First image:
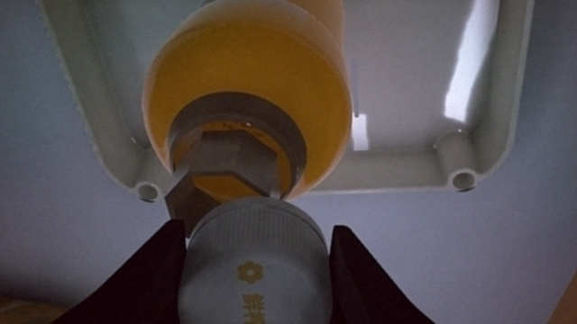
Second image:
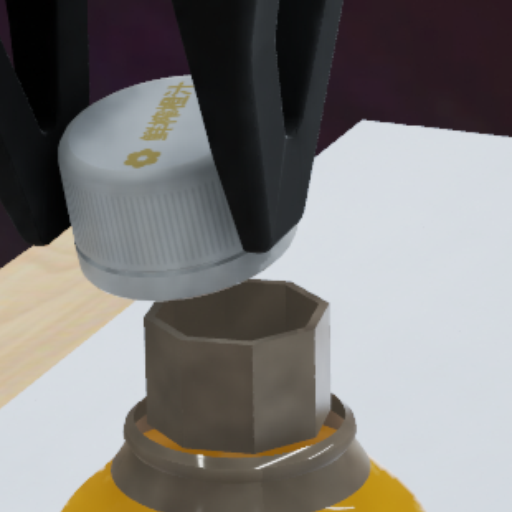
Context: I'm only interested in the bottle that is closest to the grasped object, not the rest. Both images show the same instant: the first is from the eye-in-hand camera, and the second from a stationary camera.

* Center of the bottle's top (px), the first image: (220, 213)
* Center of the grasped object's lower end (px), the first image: (258, 257)
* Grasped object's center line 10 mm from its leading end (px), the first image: (256, 284)
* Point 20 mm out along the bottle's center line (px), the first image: (201, 280)
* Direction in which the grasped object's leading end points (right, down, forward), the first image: [-0.02, -0.42, 0.91]
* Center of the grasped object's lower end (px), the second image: (188, 242)
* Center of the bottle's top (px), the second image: (236, 309)
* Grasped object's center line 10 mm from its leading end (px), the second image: (174, 181)
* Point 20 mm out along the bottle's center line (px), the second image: (234, 173)
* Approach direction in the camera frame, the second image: [0.04, 0.93, 0.35]
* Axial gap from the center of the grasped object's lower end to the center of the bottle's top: 6.6 mm
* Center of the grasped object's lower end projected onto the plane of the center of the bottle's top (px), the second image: (189, 286)
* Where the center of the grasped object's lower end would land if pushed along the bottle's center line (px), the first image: (261, 236)
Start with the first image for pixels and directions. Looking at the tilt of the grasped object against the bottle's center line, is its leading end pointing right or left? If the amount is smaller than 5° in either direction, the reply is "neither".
neither
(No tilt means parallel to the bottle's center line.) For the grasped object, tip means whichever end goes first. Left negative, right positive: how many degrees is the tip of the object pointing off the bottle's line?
-3°
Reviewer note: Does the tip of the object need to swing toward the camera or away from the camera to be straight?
The tip needs to swing 13° toward the camera.
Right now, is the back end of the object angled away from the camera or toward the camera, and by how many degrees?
Toward the camera, 13 degrees
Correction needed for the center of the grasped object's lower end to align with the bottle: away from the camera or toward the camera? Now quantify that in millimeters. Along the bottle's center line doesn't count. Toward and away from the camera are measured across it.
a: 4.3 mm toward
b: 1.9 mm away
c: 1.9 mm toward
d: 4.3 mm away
a
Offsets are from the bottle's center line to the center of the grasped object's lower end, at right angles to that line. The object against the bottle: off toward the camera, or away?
away
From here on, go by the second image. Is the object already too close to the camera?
No
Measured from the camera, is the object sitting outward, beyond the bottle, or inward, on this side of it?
Outward
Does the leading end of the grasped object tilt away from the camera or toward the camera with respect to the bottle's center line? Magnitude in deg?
Away, 9°
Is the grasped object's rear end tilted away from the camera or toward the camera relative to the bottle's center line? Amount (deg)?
Toward, 9°
